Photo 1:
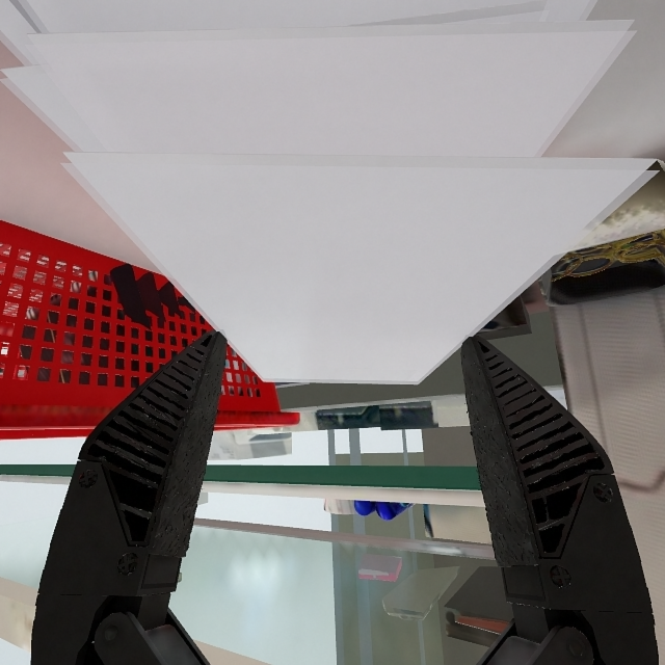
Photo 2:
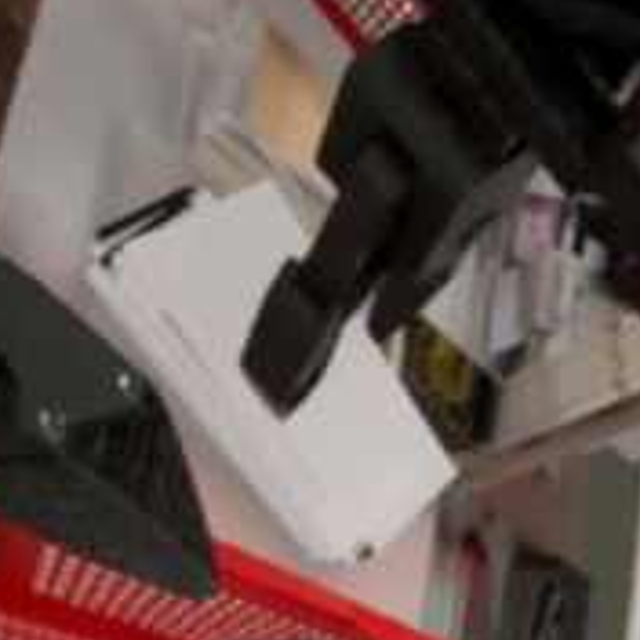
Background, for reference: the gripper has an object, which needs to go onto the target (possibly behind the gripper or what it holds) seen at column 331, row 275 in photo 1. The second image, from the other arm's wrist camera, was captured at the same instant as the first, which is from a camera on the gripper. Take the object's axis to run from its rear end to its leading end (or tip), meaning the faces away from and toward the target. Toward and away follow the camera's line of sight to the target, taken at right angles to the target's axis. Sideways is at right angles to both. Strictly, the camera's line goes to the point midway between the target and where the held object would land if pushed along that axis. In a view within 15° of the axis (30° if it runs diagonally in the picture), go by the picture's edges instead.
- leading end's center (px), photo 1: (344, 333)
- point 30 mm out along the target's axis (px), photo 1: (335, 357)
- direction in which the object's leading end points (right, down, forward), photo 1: [0.02, -0.95, 0.30]
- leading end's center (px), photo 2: (325, 375)
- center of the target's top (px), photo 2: (295, 383)
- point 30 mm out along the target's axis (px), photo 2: (325, 360)
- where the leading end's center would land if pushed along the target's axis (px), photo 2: (305, 389)
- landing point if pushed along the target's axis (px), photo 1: (341, 281)
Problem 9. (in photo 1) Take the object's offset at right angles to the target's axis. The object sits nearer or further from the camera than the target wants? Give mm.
Further, 6 mm.
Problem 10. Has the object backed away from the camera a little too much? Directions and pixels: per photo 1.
Yes
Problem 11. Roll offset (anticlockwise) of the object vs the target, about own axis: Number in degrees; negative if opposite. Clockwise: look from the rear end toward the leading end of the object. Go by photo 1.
1
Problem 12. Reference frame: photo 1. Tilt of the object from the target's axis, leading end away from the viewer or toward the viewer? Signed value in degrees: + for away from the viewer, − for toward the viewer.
3
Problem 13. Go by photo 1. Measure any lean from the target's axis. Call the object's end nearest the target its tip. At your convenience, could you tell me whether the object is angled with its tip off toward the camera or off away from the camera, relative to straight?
Away
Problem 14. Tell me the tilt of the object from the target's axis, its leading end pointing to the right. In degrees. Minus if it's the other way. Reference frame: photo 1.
4
